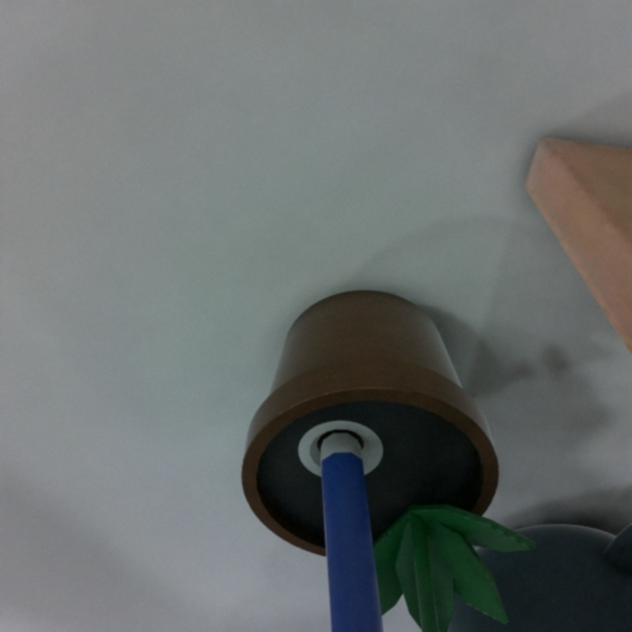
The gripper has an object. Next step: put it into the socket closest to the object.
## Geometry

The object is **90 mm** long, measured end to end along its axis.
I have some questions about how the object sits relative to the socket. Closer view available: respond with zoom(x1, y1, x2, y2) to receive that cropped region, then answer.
zoom(230, 370, 430, 570)
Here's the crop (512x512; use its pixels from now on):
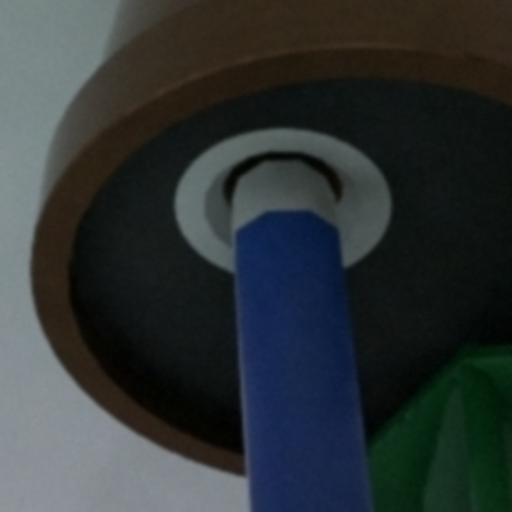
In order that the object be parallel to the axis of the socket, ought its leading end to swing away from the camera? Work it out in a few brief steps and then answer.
Leading end at (280, 187)
30 mm back along its center line: (305, 459)
If it were straight, that would be at (282, 445)
The difference has a component of 14.4 px away from the camera
At about 7.27 px/mm, that's 14.4 / 7.27 = 2.0 mm
Its tail end leans asin(2.0 / 30) = 4° that way, so its leading end points towards the camera
Answer: yes
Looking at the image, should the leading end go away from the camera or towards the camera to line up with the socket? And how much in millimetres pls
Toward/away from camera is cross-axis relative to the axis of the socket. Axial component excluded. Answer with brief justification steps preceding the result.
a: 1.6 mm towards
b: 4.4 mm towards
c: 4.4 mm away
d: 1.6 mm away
Leading end at (280, 187), socket at (282, 208)
Gap along the axis ≈ 1.4 mm
Pushed straight in, it lands at (280, 177)
Its miss has a component of 30.6 px towards the camera
Scale that way ≈ 7.02 px/mm
Offset = 30.6 / 7.02 = 4.4 mm
Answer: c
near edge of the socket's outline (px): (282, 154)
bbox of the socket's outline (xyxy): [209, 154, 356, 258]
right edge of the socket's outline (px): (357, 208)
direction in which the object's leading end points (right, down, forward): [-0.04, -0.62, 0.78]
